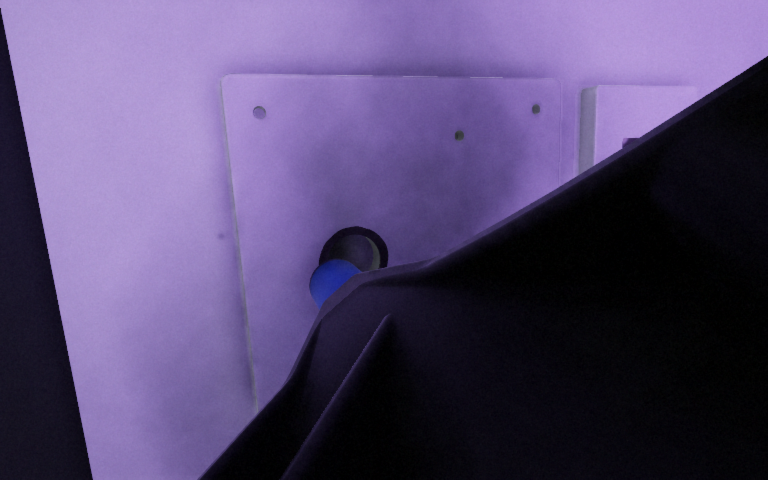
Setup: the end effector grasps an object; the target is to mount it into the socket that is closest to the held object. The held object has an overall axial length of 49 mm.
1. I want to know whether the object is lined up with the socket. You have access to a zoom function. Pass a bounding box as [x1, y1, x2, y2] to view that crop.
[250, 200, 400, 350]
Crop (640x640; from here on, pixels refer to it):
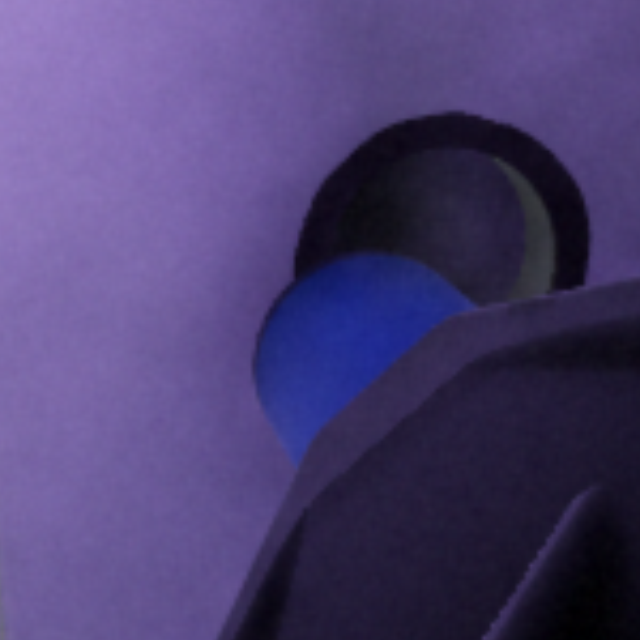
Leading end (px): (364, 358)
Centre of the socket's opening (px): (445, 264)
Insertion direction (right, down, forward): [-0.32, -0.15, 0.94]
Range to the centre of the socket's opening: 13.2 cm
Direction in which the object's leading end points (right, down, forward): [-0.32, -0.16, 0.93]
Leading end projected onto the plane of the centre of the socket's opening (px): (363, 358)
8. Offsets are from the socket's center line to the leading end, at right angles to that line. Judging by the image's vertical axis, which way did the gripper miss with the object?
Down
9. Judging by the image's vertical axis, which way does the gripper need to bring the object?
Up
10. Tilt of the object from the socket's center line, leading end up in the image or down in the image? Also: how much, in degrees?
0°
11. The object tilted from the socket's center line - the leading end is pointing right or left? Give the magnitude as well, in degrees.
0°
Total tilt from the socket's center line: 0°
